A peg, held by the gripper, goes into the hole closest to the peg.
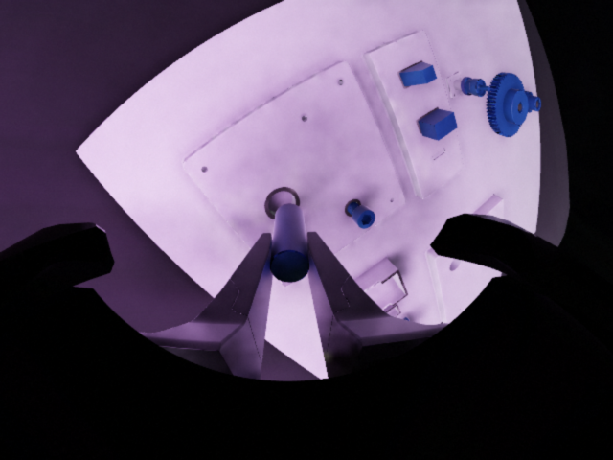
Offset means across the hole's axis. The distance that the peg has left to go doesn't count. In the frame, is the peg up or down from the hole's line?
It's down from the line in the frame.
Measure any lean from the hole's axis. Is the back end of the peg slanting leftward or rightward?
It slants leftward.
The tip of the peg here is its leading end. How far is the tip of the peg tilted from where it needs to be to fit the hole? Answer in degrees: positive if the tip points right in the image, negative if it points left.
+15.1°
